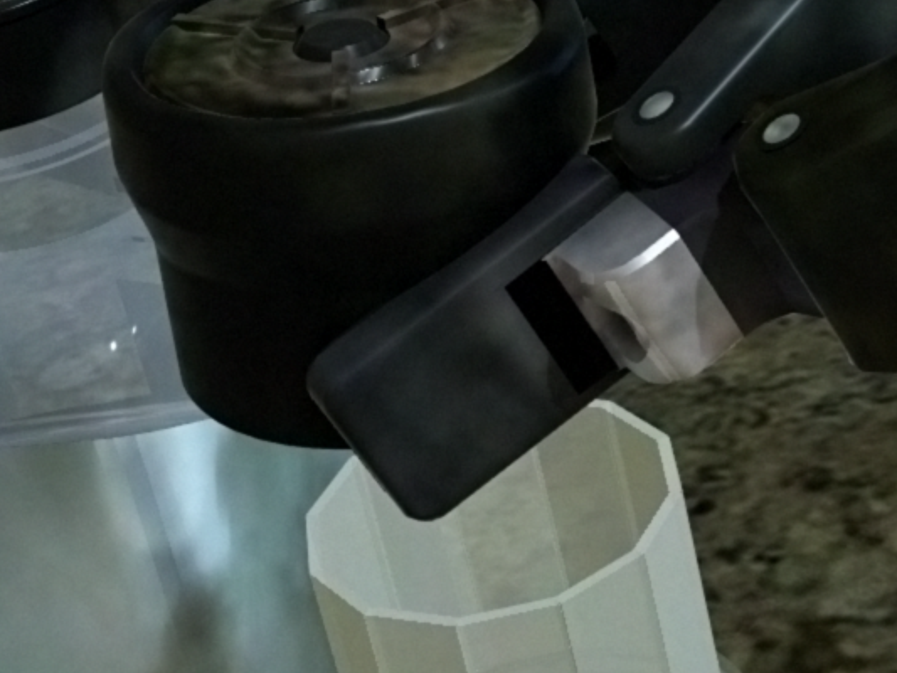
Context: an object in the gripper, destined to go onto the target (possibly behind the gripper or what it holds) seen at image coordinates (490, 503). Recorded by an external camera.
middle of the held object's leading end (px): (389, 344)
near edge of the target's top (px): (520, 614)
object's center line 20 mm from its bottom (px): (365, 183)
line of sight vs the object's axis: 61°
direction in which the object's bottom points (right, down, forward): [0.11, 0.88, 0.47]
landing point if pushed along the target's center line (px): (407, 411)
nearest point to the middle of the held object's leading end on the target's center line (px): (472, 433)
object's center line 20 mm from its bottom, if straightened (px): (349, 190)
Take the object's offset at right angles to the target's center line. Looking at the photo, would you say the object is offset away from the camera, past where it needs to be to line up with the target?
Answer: Yes
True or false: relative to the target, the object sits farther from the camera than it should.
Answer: True
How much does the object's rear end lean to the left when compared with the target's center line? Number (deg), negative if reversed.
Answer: -5
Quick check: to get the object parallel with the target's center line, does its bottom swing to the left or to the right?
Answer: right
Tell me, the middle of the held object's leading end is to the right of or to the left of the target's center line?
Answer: left
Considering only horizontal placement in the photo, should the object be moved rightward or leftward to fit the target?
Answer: It should be moved rightward.
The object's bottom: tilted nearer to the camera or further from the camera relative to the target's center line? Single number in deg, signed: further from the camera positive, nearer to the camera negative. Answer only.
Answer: -2
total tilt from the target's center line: 6°
